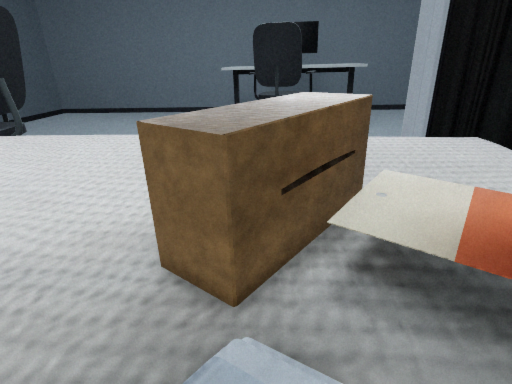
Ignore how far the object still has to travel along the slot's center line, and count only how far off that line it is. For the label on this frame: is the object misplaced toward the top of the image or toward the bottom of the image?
Bottom
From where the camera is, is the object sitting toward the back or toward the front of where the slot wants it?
back
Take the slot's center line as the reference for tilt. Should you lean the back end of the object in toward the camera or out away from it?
toward
